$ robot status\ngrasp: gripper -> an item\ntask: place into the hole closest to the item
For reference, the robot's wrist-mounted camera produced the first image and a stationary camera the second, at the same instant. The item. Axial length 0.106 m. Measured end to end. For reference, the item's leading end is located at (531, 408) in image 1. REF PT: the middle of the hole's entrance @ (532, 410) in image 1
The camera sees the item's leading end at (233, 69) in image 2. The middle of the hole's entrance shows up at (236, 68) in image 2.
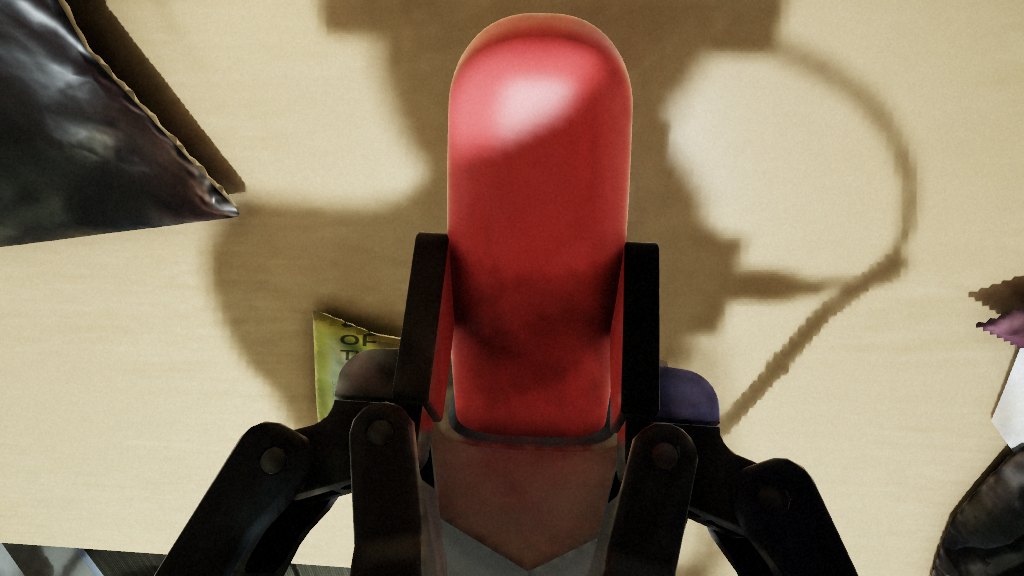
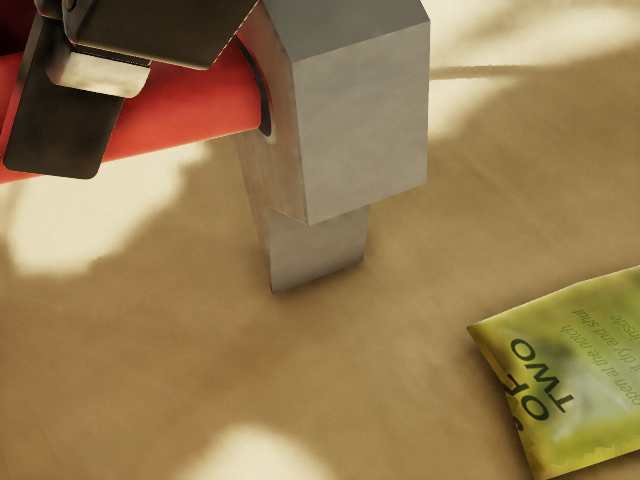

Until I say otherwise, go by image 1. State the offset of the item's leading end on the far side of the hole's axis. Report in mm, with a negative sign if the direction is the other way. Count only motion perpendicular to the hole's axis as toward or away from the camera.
0
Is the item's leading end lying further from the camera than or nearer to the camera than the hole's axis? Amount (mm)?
0 mm
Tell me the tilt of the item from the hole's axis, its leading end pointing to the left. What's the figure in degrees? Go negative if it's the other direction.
-0.5
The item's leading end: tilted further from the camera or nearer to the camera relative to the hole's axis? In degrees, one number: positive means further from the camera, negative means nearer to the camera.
5.6
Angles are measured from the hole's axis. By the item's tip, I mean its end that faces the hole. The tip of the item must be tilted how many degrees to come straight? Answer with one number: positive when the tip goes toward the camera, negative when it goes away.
+5.6°
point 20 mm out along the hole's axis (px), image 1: (534, 357)
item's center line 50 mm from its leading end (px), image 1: (534, 271)
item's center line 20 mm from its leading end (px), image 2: (160, 84)
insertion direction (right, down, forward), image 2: [0.91, -0.33, 0.26]
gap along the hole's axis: 1 mm
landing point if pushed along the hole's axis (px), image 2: (236, 68)
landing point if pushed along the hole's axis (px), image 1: (530, 411)
